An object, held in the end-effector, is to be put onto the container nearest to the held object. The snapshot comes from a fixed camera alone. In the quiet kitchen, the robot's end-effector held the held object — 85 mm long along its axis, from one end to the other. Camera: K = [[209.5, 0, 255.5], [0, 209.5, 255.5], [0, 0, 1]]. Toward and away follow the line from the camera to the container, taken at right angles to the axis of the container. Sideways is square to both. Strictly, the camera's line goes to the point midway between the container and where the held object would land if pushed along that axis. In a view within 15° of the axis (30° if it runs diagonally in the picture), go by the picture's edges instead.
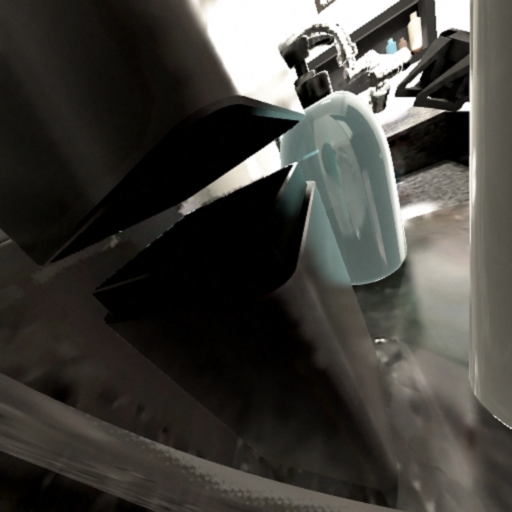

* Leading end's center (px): (190, 184)
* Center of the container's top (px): (204, 220)
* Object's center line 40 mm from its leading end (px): (95, 35)
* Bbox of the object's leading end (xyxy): [32, 93, 309, 273]
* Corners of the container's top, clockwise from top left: (85, 296), (189, 211), (298, 160), (253, 246)
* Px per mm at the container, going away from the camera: 0.5
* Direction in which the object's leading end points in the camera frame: [0.49, 0.82, 0.30]
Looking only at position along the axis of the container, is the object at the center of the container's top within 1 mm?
No
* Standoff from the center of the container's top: 12 mm
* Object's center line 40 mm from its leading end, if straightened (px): (84, 17)
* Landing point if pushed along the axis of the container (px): (211, 218)
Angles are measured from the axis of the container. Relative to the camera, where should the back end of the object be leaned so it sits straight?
Toward the camera
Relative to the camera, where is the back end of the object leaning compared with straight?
Away from the camera
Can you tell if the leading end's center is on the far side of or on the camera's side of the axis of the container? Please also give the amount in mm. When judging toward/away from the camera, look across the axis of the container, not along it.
Camera's side, 4 mm
